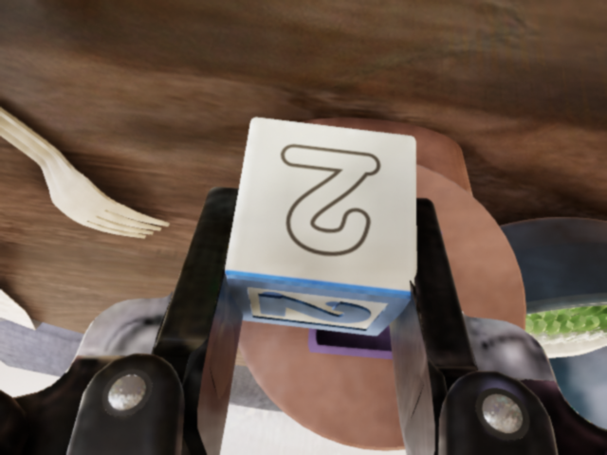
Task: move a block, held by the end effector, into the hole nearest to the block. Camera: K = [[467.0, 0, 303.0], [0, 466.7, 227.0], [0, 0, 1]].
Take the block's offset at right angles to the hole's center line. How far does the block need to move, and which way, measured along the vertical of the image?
1.2 mm toward the bottom
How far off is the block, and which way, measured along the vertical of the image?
1.2 mm toward the top
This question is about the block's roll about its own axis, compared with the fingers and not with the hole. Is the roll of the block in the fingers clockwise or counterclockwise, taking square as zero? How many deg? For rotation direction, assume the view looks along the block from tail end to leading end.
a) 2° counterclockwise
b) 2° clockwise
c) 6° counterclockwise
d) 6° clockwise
b
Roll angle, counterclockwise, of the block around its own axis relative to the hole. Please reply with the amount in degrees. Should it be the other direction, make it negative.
-1
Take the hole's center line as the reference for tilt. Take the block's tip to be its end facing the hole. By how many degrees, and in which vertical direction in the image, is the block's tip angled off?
5° down
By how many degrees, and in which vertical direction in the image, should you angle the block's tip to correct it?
5° up
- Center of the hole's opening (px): (377, 287)
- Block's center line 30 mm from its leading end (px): (327, 197)
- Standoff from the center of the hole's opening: 22.5 mm
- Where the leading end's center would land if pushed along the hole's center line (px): (311, 283)
